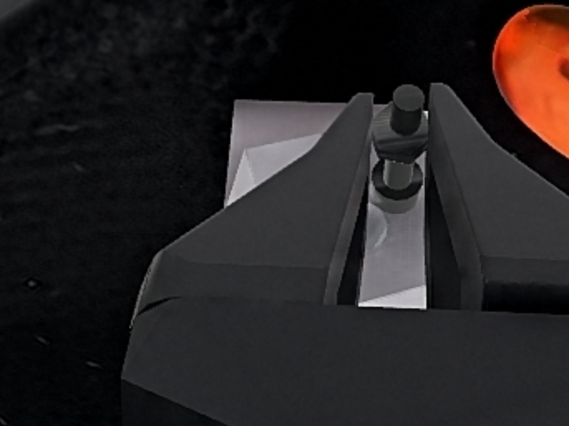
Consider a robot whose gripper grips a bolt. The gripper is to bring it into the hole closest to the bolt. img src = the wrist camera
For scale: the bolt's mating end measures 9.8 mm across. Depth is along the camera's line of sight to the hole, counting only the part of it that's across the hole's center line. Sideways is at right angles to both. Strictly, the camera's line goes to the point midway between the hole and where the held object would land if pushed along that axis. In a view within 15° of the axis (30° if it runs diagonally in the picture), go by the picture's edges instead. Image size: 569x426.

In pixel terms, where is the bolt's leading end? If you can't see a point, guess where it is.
(395, 192)

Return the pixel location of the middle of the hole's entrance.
(361, 225)

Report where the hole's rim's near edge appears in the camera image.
(349, 246)

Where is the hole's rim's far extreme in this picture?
(373, 204)

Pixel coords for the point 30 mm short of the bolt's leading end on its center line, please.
(406, 106)

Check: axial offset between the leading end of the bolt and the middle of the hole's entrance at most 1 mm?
No

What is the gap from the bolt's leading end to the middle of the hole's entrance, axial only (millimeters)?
12.0 mm

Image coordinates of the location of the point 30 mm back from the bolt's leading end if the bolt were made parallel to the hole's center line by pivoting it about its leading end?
(439, 116)

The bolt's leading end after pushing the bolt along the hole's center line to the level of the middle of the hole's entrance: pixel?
(380, 218)

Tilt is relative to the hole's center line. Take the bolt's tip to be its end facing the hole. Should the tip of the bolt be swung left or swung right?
It should be swung left.

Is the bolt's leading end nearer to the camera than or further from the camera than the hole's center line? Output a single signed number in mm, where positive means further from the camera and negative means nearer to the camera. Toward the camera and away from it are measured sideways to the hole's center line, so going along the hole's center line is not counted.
3.2

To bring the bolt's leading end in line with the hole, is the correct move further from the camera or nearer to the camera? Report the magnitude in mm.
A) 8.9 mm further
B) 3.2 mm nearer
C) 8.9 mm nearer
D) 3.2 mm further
B

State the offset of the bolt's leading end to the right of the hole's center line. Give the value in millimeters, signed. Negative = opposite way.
2.6
